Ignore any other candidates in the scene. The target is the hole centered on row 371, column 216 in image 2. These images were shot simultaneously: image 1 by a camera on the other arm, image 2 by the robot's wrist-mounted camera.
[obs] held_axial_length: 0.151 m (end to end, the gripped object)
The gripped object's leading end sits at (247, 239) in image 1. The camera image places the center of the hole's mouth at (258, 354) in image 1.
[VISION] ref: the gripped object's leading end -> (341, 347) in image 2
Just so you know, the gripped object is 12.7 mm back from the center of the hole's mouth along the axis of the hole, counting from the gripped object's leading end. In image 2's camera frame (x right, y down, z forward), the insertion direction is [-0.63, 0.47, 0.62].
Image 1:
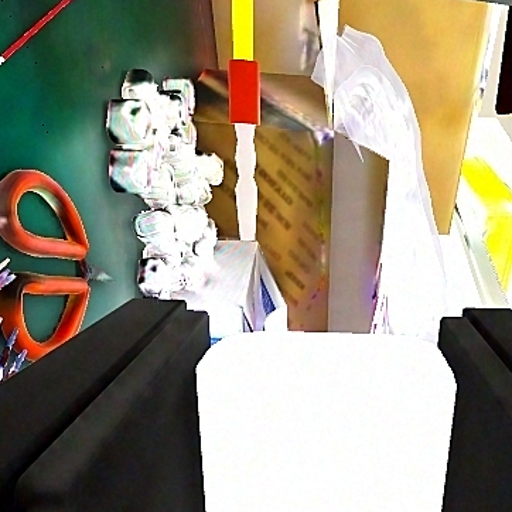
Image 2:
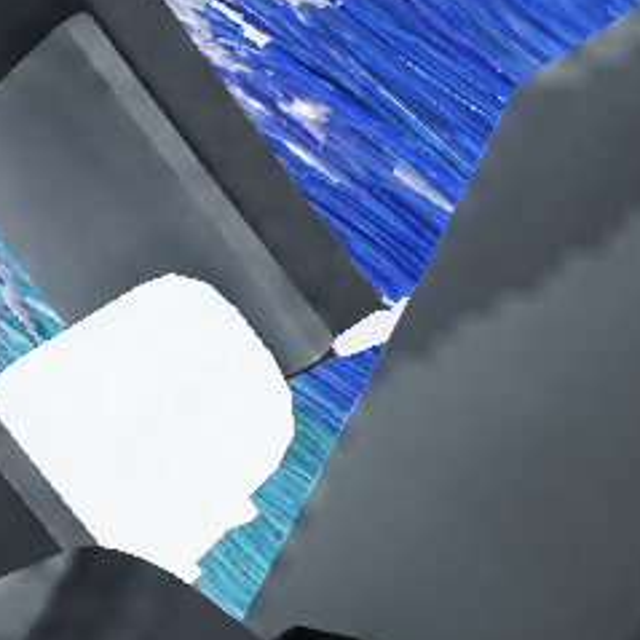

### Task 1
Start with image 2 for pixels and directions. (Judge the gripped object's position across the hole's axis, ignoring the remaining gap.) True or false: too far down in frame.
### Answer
True

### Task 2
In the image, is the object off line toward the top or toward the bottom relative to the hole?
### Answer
Toward the bottom

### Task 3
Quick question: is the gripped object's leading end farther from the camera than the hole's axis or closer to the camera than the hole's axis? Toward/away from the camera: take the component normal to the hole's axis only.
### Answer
Farther

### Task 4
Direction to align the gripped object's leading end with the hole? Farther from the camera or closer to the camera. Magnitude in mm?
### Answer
2.1 mm closer

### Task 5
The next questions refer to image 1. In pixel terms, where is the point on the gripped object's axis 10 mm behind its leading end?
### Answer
(245, 144)

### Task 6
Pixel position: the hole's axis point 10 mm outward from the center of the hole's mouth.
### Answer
(256, 269)

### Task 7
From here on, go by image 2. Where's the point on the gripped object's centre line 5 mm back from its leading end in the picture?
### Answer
(380, 326)

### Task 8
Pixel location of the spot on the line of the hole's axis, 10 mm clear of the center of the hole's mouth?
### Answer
(287, 335)

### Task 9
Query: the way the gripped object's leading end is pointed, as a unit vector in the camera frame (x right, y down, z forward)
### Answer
[-0.62, 0.47, 0.63]

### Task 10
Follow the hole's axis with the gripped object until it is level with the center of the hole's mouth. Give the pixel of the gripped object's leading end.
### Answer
(247, 392)

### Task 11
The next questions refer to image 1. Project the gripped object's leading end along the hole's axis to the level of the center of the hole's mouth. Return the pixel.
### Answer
(250, 345)

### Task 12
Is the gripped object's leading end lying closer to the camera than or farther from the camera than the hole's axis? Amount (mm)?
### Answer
3.3 mm farther

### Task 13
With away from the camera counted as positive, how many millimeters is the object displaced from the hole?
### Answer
3.3 mm

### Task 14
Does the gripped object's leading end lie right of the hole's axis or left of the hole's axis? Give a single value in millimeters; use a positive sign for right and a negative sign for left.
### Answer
-0.9

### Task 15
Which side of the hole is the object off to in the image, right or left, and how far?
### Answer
Left, 0.9 mm
